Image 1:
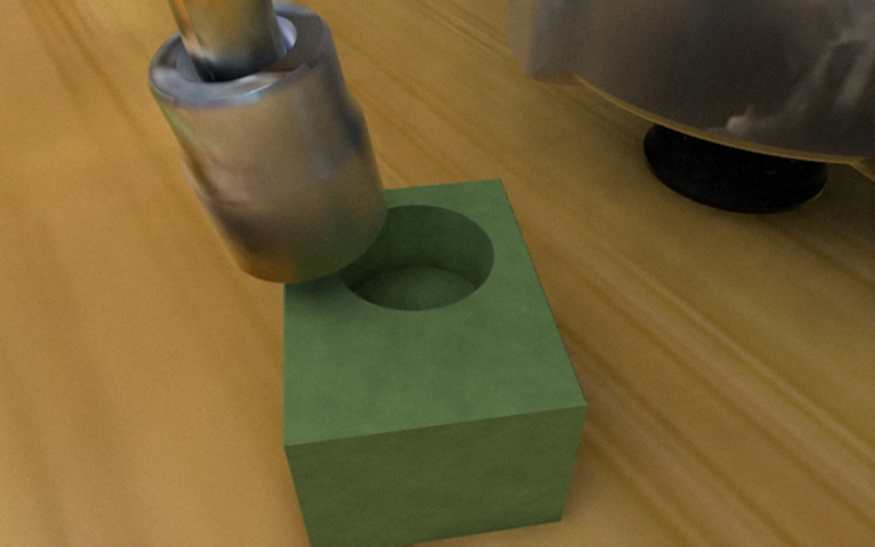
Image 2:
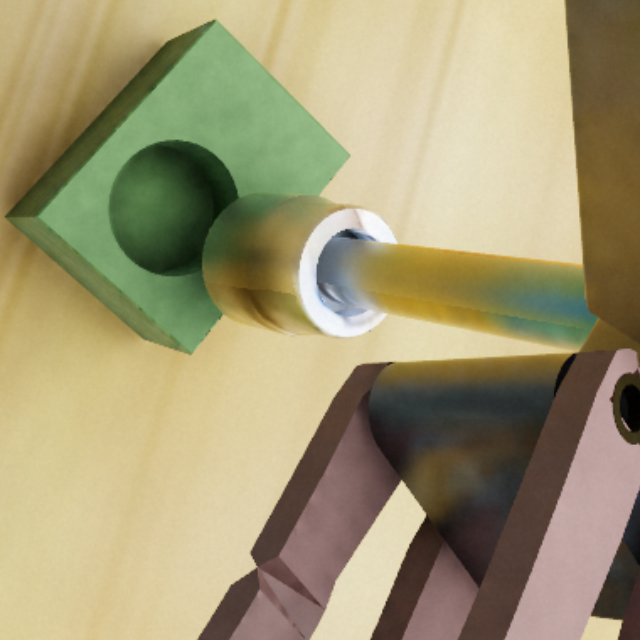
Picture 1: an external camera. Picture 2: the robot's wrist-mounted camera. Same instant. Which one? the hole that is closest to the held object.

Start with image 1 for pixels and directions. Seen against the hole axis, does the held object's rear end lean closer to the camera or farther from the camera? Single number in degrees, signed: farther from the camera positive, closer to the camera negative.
-4.6

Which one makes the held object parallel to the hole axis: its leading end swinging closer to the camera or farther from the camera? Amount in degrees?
closer, 4.6°

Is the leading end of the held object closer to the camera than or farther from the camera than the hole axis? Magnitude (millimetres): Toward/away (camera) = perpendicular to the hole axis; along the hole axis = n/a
closer, 2.1 mm

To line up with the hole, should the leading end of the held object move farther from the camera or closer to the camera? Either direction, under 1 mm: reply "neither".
farther
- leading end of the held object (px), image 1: (307, 221)
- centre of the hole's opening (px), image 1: (414, 253)
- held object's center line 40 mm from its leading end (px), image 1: (226, 21)
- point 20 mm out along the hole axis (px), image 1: (411, 170)
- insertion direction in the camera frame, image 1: [0.00, 0.73, 0.68]
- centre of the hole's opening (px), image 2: (175, 207)
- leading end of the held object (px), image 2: (258, 258)
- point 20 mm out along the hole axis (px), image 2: (204, 206)
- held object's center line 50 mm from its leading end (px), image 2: (395, 278)
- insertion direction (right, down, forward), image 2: [-0.44, 0.08, 0.89]
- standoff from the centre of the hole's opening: 12.1 mm
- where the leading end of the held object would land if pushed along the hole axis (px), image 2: (239, 257)
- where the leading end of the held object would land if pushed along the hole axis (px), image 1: (315, 270)

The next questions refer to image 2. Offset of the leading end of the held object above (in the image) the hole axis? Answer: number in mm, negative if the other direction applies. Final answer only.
-11.2
